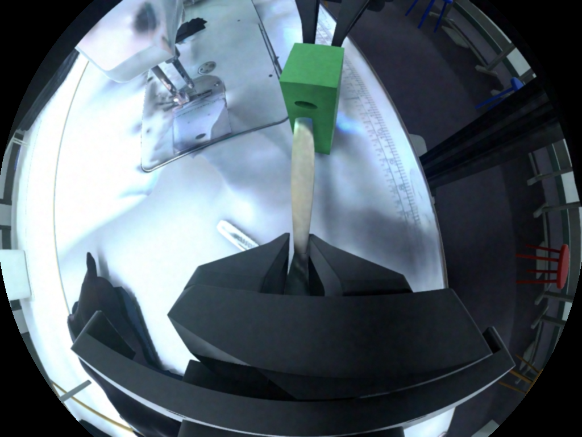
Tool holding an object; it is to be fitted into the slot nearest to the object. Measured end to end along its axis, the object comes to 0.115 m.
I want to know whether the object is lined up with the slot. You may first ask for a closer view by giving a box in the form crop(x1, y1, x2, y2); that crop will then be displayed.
crop(250, 80, 380, 210)
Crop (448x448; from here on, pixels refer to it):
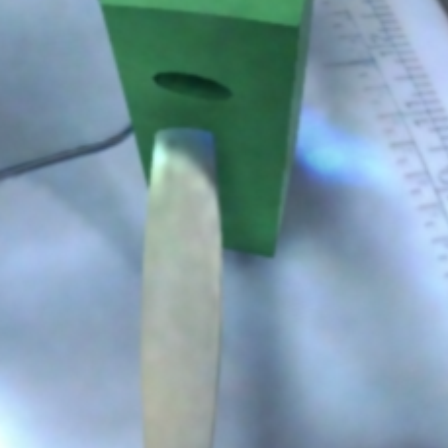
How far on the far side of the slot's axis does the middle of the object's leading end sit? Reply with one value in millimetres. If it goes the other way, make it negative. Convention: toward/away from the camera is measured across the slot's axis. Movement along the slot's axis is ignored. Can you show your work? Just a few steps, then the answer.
Leading end at (184, 134), slot at (192, 86)
Gap along the axis ≈ 5.3 mm
Pushed straight in, it lands at (191, 110)
Its miss has a component of 23.7 px away from the camera
Scale that way ≈ 3.23 px/mm
Offset = 23.7 / 3.23 = 7.3 mm
Final answer: 7.3
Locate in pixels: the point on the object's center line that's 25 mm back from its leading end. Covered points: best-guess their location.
(182, 265)
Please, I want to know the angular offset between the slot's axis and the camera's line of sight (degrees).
54
